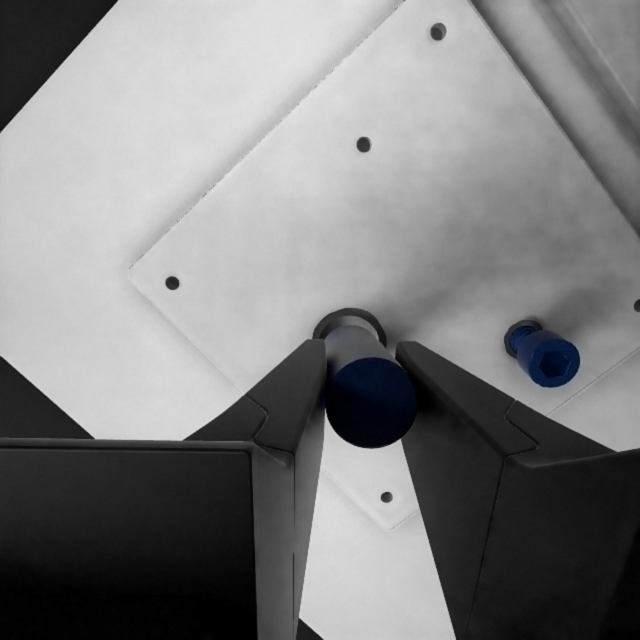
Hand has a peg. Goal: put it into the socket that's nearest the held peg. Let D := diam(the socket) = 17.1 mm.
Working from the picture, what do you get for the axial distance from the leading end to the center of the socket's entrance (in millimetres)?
7.1 mm
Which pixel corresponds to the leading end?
(350, 354)
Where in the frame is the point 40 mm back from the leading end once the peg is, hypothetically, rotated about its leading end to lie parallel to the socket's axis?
(363, 426)
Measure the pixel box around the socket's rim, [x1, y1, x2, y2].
[318, 315, 379, 373]
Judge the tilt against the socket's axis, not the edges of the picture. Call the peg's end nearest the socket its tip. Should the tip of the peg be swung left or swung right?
It should be swung right.
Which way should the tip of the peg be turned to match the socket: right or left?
Right
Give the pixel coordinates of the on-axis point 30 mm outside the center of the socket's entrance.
(356, 389)
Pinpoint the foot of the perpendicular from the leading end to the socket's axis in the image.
(350, 354)
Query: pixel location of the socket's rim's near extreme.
(343, 315)
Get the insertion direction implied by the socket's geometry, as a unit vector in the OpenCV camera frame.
[0.00, -0.28, 0.96]
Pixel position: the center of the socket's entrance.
(348, 345)
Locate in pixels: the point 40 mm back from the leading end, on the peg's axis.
(366, 391)
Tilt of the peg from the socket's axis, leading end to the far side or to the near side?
Far side
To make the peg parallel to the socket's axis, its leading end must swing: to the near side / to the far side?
Near side
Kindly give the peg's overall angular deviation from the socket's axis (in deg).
10°
